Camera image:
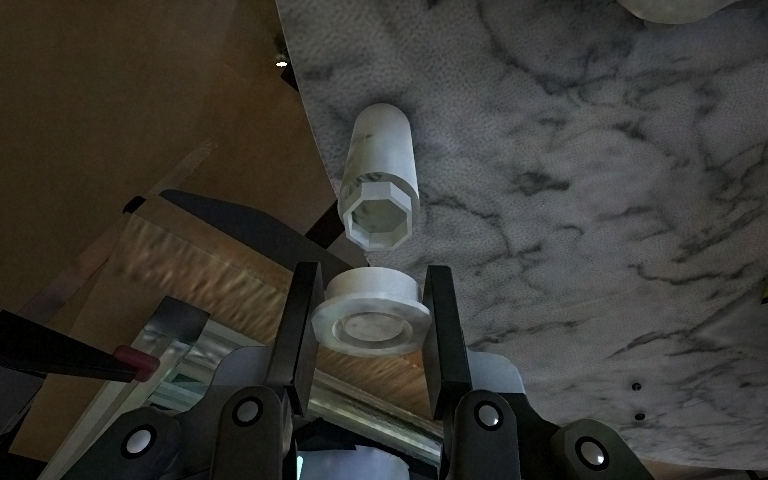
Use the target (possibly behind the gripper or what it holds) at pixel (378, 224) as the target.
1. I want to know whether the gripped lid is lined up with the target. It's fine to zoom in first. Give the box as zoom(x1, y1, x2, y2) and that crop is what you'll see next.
zoom(230, 150, 480, 400)
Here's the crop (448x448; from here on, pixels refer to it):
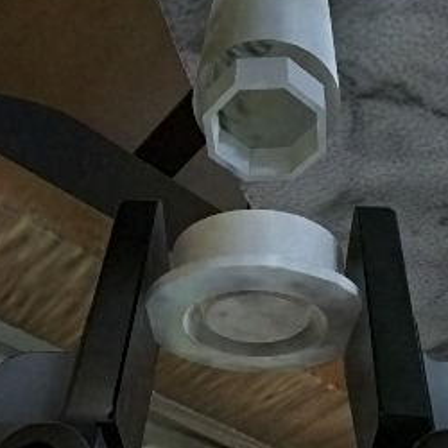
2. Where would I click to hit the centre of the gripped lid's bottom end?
[258, 258]
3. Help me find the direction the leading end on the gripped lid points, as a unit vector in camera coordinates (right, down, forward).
[0.01, -0.76, 0.65]
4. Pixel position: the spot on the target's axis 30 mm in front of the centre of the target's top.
[260, 257]
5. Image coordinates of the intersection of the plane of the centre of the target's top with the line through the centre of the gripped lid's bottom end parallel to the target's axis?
[261, 186]
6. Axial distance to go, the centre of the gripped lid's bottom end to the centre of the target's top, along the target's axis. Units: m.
0.0187 m
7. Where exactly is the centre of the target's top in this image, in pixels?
[265, 134]
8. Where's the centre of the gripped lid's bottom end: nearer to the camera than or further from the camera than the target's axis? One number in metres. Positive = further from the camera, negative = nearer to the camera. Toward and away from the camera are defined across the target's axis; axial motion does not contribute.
0.0123
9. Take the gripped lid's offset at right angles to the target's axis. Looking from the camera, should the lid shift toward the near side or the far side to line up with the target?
Near side
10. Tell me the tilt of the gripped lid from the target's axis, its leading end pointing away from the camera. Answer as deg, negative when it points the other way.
-11
